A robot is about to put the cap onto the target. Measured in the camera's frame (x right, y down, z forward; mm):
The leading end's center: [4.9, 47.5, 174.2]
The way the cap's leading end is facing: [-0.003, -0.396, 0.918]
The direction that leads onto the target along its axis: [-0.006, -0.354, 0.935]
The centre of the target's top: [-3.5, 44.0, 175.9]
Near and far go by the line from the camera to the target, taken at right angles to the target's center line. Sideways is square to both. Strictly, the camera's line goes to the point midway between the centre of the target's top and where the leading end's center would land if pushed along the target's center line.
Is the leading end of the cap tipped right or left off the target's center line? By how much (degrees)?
0°
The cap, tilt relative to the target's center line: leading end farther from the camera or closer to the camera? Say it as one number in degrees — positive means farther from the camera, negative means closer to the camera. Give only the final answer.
-3
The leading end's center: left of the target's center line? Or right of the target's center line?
right
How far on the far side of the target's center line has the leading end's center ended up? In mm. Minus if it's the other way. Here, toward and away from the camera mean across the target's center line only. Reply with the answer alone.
2.7
